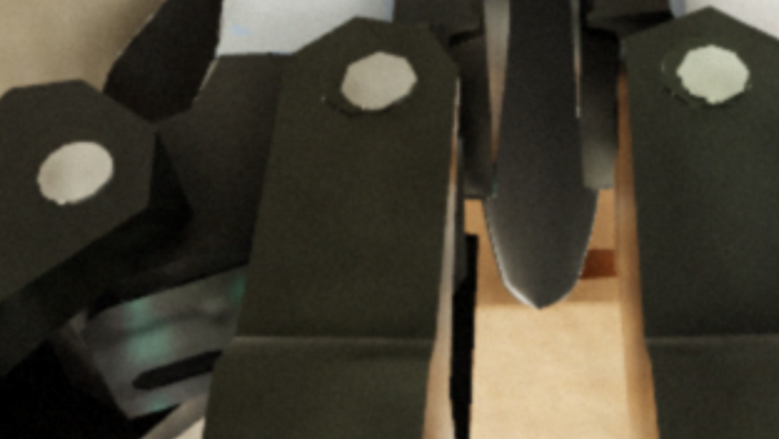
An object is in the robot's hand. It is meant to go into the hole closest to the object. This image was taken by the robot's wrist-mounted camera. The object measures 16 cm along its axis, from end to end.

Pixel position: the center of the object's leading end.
(539, 301)
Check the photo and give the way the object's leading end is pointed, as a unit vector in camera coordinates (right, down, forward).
[0.02, 0.84, 0.55]
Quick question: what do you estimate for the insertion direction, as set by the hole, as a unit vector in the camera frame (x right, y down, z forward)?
[0.04, 0.84, 0.55]
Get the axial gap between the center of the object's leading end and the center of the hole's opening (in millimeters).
2.2 mm
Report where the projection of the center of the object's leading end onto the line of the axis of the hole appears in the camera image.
(576, 249)
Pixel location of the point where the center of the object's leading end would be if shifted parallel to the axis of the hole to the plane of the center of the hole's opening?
(540, 315)
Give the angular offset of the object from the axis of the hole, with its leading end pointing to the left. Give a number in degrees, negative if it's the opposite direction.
1
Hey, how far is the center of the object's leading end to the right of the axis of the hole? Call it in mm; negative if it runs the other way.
-4.3
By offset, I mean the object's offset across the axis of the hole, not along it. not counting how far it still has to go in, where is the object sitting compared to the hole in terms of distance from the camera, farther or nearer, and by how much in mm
nearer, 8.0 mm
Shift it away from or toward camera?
Away
